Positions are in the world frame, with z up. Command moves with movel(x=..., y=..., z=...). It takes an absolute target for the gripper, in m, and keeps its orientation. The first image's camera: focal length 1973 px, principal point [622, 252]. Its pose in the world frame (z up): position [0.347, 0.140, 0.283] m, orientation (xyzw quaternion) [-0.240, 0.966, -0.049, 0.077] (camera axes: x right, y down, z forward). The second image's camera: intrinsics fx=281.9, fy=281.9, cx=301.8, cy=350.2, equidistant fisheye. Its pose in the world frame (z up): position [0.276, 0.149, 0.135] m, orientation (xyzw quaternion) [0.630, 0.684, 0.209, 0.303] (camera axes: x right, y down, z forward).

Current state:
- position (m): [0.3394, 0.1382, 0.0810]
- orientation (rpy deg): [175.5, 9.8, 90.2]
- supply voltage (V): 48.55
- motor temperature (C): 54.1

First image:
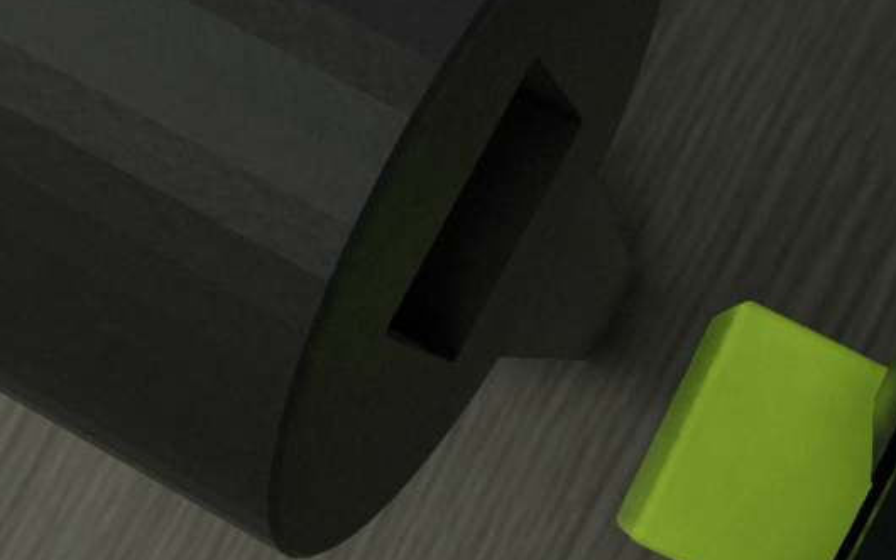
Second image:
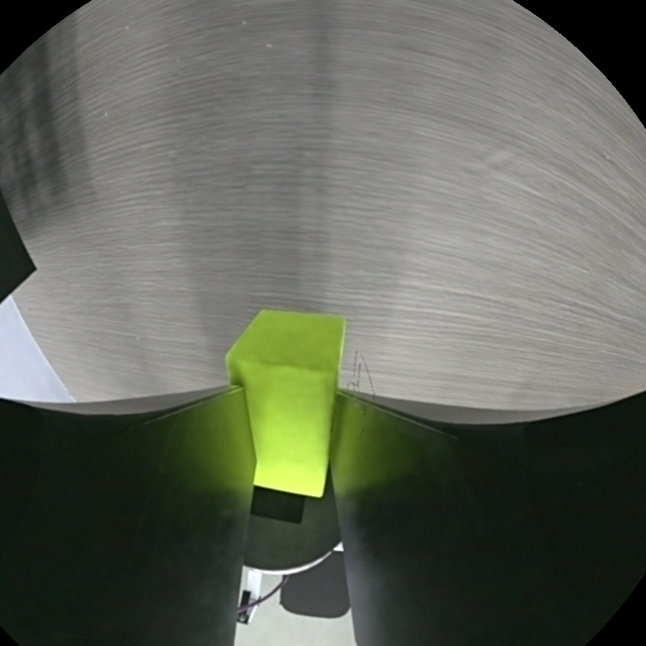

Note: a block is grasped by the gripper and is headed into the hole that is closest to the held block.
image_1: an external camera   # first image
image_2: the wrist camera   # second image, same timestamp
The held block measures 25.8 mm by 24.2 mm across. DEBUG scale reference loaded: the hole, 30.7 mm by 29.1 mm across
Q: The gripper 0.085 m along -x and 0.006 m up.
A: movel(x=0.2544, y=0.1382, z=0.0870)
